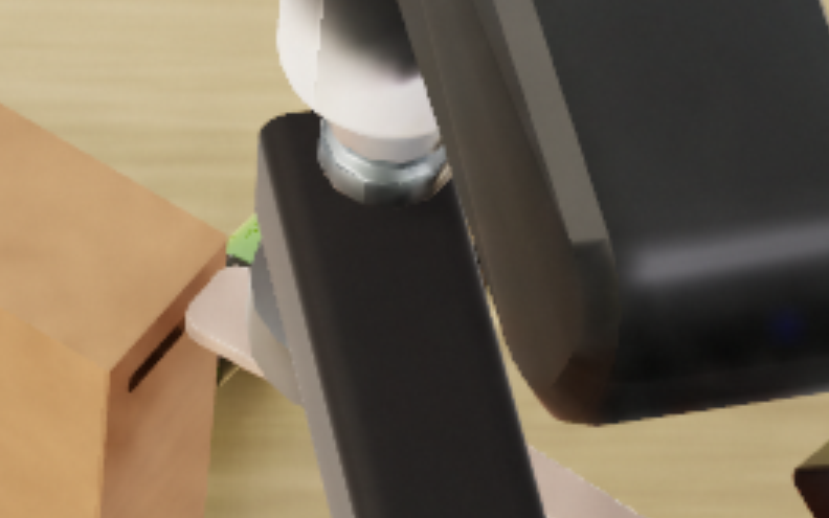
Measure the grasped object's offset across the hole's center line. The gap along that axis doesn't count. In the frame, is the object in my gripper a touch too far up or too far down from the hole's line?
up
